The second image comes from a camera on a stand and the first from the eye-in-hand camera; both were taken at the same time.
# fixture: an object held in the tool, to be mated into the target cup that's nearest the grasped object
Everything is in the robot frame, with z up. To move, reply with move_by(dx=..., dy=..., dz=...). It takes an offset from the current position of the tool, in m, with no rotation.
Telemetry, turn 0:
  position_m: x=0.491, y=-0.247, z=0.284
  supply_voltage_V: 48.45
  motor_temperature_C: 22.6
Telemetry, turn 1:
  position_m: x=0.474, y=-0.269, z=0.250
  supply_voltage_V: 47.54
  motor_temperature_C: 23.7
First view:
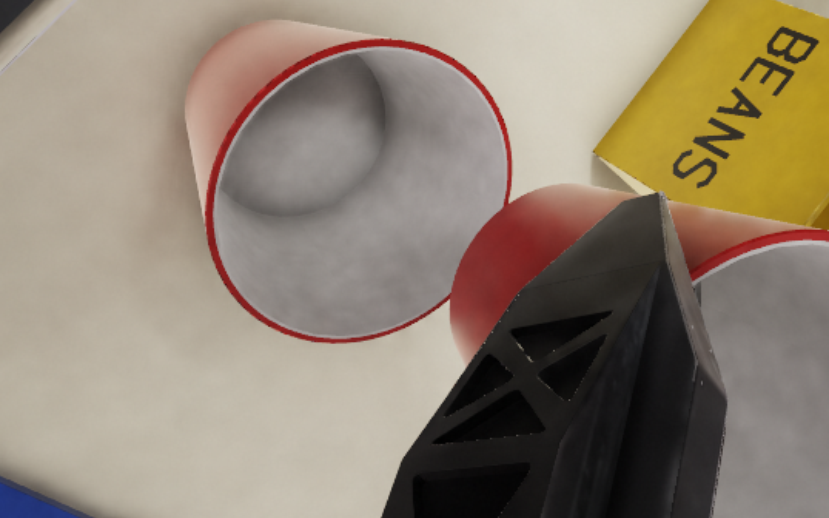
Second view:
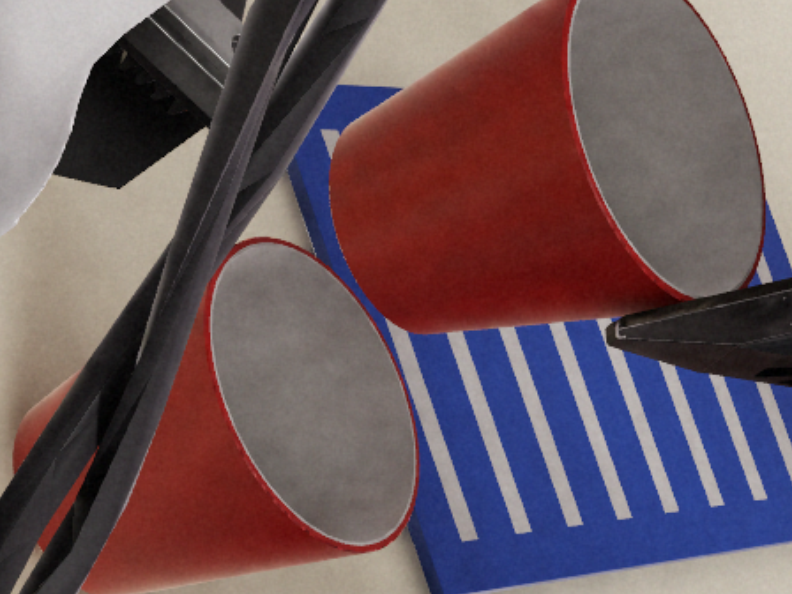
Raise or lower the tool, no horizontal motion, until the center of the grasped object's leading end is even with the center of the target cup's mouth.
move_by(dx=0.000, dy=0.000, dz=-0.030)

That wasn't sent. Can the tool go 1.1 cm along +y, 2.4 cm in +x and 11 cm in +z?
move_by(dx=0.024, dy=0.011, dz=0.110)

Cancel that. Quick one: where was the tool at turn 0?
x=0.491, y=-0.247, z=0.284
